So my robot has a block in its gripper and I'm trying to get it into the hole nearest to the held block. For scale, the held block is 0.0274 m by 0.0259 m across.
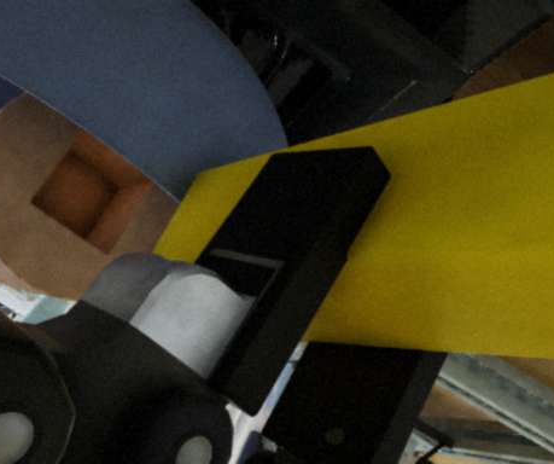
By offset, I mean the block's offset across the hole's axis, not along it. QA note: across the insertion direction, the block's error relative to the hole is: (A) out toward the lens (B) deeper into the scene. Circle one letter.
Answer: B
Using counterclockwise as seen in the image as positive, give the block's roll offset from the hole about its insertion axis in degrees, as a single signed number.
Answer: -3
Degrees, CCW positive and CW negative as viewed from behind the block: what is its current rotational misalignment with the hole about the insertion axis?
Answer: -3°
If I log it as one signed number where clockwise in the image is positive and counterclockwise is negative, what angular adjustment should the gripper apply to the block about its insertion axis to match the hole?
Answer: -3°
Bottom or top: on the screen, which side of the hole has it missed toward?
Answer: bottom
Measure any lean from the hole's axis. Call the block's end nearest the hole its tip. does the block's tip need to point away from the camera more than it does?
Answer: yes
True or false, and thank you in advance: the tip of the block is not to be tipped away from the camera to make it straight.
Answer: False
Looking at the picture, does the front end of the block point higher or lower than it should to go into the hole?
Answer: lower
